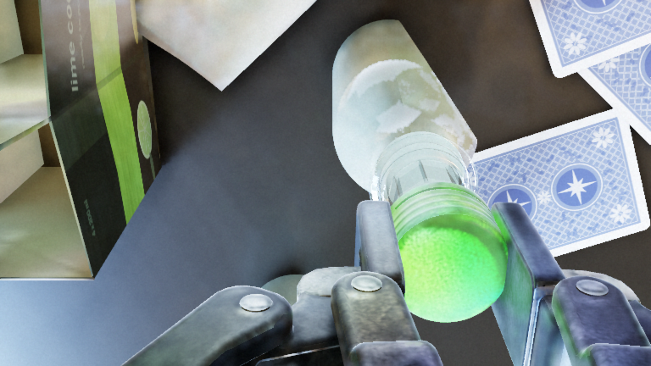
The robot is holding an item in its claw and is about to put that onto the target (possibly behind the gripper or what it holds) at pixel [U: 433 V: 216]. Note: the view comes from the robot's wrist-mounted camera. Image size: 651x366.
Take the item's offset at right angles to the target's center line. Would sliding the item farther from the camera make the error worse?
No

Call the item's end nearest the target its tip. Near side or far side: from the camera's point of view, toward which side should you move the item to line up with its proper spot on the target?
Far side
